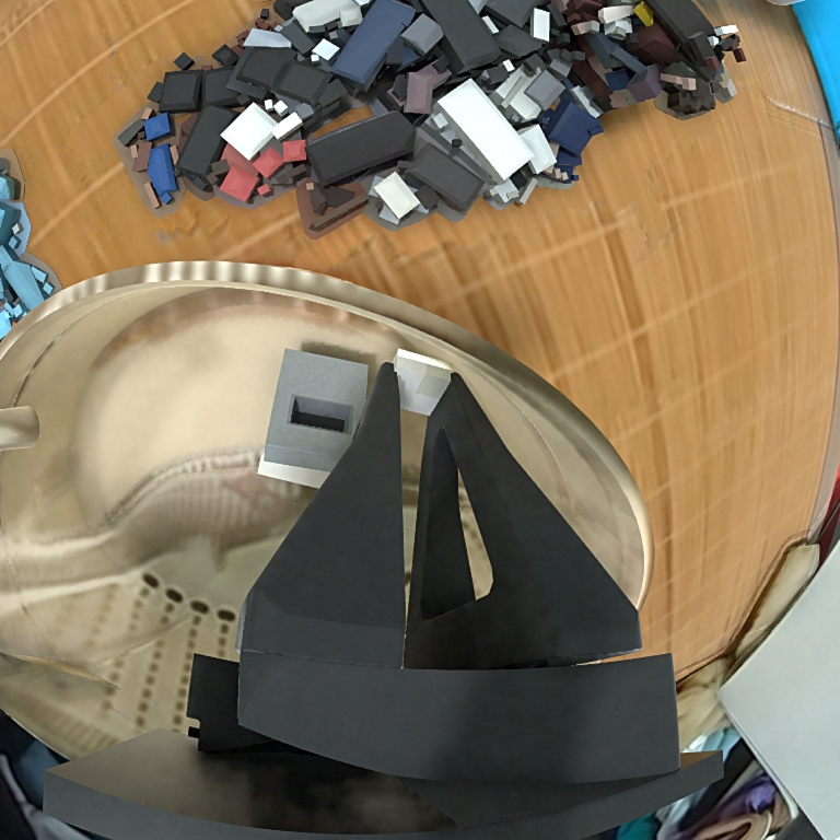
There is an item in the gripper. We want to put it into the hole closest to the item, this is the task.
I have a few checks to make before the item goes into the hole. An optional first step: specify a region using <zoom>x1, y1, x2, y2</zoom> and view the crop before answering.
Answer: <zoom>190, 320, 480, 610</zoom>
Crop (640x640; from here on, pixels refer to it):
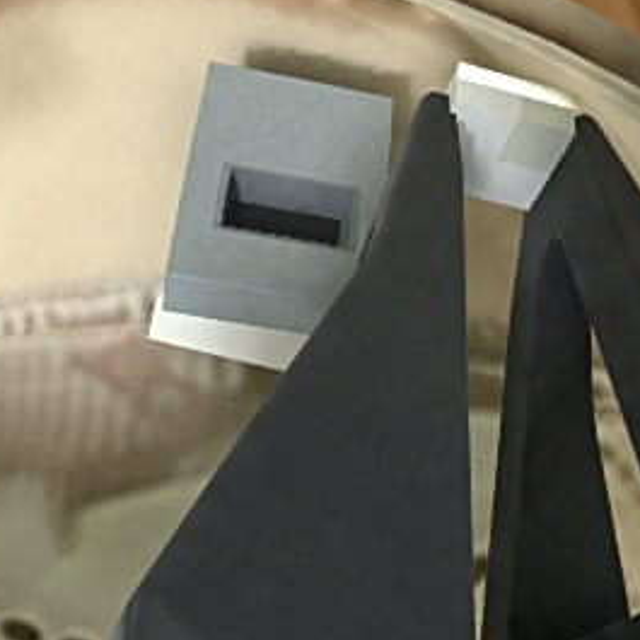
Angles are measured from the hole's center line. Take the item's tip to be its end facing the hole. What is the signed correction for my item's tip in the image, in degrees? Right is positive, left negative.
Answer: -2°
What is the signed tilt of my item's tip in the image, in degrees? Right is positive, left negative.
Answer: 2°
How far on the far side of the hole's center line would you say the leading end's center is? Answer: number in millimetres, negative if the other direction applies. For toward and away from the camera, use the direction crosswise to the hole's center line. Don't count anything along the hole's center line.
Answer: -0.8
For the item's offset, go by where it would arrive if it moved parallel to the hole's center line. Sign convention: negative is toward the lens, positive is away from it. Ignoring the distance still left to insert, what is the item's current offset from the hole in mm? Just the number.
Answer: -0.8
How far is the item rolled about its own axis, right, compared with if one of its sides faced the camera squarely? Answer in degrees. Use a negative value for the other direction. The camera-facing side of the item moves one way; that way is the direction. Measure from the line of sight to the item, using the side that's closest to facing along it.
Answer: +18
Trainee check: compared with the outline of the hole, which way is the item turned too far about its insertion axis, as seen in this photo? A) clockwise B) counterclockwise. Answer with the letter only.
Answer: A
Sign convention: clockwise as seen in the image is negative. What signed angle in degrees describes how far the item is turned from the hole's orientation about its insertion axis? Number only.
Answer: -4
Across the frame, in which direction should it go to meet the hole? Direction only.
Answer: left
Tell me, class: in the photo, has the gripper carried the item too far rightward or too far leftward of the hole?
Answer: It has carried it too far rightward.
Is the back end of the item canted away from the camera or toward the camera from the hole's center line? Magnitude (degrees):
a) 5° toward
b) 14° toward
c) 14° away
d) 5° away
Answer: d
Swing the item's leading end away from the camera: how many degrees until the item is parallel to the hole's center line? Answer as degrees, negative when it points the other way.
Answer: +5
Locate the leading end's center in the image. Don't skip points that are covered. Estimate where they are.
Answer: (478, 178)
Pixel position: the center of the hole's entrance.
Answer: (288, 207)
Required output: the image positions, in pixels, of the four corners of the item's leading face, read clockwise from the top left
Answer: (422, 144), (534, 173), (534, 211), (418, 183)
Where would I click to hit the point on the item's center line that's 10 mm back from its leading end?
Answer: (504, 126)
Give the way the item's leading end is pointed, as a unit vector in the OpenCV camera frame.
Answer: [-0.34, 0.57, 0.75]
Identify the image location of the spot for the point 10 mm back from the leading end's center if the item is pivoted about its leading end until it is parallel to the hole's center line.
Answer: (506, 132)
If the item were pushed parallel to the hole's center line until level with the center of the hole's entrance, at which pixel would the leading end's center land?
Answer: (420, 272)
